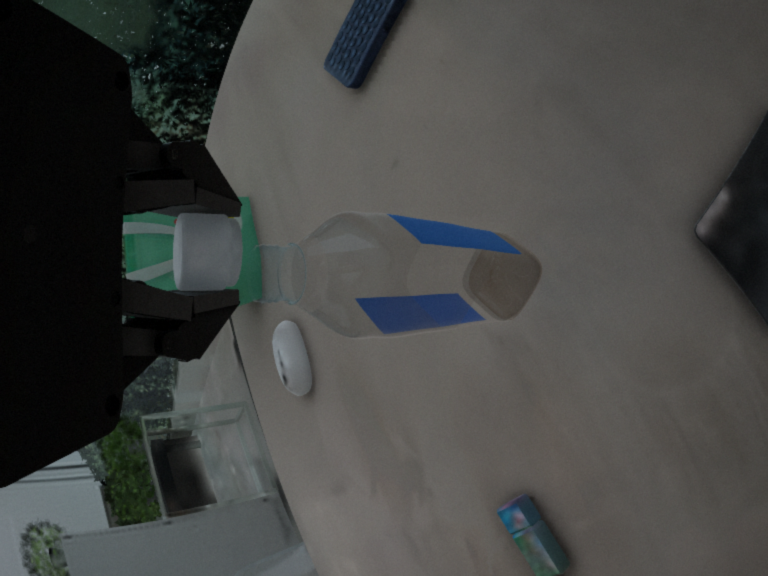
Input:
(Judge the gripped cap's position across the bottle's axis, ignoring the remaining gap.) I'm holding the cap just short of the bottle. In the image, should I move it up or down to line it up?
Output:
down

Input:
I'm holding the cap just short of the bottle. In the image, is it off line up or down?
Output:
up

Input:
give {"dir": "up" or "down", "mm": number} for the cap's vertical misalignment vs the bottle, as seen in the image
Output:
{"dir": "up", "mm": 9}
